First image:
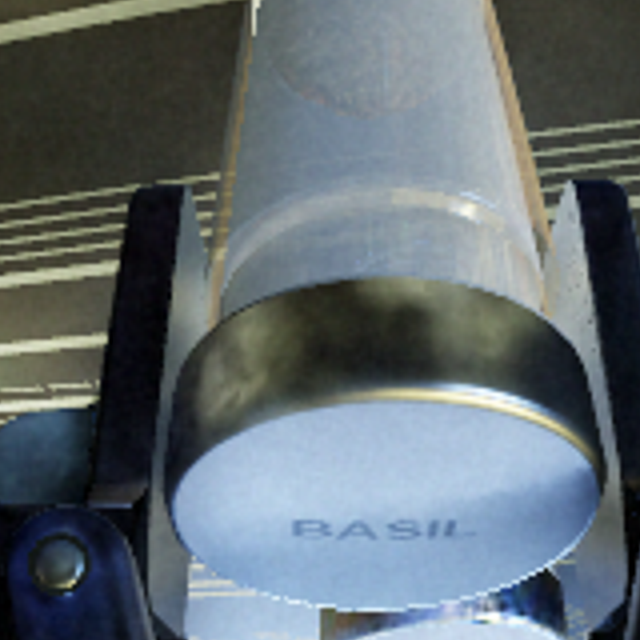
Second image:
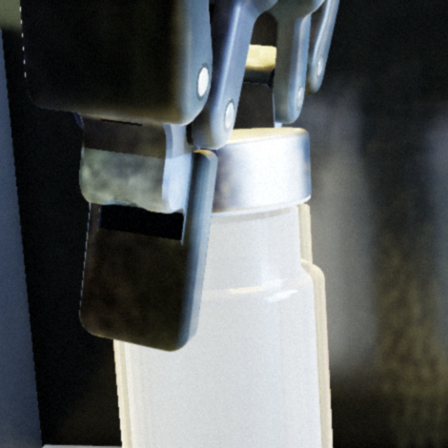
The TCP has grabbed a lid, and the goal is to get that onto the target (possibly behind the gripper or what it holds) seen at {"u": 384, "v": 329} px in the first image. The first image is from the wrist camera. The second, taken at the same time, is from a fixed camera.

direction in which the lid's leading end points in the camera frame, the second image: [0.09, 0.98, 0.17]
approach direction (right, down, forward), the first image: [-0.04, -0.68, 0.74]
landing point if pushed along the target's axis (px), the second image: (202, 271)
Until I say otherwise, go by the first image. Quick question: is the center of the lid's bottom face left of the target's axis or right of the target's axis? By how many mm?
left, 0.7 mm
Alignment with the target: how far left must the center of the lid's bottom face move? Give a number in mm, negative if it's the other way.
-0.7
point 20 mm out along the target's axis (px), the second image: (207, 173)
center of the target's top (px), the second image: (213, 270)
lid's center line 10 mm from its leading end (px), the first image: (385, 493)
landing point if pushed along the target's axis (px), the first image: (377, 317)
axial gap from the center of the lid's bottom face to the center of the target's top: 13.9 mm
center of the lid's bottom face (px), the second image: (198, 204)
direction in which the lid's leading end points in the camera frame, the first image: [-0.04, -0.68, 0.73]
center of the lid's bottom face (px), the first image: (381, 413)
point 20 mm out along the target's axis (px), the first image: (391, 471)
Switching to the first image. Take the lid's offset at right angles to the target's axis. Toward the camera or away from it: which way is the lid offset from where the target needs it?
Toward
